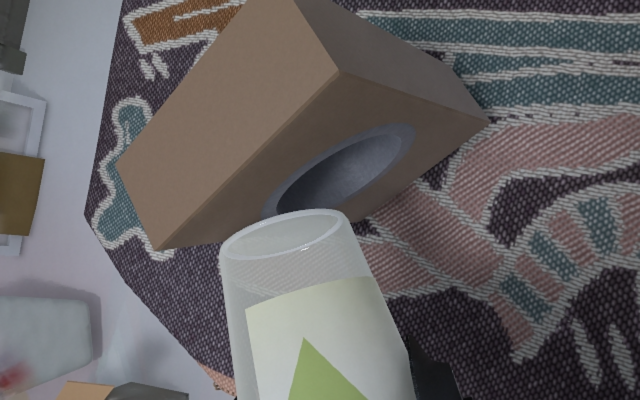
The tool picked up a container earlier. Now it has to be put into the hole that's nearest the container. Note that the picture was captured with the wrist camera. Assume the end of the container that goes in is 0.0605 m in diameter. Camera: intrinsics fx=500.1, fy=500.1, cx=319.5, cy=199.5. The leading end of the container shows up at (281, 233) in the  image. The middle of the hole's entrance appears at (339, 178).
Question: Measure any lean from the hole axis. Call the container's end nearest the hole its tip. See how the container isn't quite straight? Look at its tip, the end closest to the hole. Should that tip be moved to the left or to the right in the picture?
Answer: Left

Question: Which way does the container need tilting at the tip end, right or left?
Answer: Left

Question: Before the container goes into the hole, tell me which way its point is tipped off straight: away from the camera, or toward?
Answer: Away

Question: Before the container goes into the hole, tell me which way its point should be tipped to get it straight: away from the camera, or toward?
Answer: Toward
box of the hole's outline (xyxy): [276, 134, 401, 217]
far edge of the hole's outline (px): (345, 197)
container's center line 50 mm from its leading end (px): (316, 350)
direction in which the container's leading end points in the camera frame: [-0.30, -0.89, 0.34]
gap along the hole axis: 7.9 mm
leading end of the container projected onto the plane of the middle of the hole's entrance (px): (272, 217)
